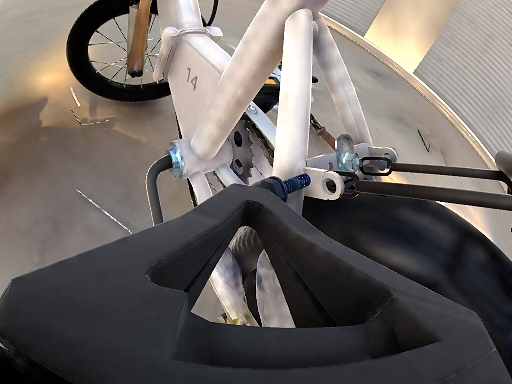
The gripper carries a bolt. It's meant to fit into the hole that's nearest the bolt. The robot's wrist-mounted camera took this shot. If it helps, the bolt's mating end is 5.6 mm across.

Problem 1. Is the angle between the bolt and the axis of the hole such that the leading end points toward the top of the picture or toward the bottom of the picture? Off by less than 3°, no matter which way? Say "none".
none
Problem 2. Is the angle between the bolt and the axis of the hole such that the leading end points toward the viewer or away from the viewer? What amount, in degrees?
toward, 1°
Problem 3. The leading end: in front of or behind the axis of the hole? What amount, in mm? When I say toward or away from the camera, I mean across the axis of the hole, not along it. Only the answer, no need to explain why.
behind, 6 mm
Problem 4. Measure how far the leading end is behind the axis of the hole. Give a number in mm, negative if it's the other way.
6
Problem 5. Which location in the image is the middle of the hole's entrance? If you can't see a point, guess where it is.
(329, 186)
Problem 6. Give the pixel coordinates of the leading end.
(305, 179)
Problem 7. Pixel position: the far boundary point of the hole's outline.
(323, 188)
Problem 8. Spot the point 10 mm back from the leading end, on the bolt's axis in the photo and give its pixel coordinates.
(289, 186)
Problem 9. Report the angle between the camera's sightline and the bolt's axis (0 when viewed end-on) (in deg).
43°
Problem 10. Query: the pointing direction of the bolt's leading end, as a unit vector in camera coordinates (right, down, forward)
[0.77, -0.28, 0.57]
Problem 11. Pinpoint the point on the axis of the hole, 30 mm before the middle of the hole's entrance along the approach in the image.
(279, 209)
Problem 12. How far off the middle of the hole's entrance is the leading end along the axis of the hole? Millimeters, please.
5 mm
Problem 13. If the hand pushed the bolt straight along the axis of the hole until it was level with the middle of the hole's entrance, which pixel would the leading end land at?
(313, 176)
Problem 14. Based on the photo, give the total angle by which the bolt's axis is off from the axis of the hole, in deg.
1°
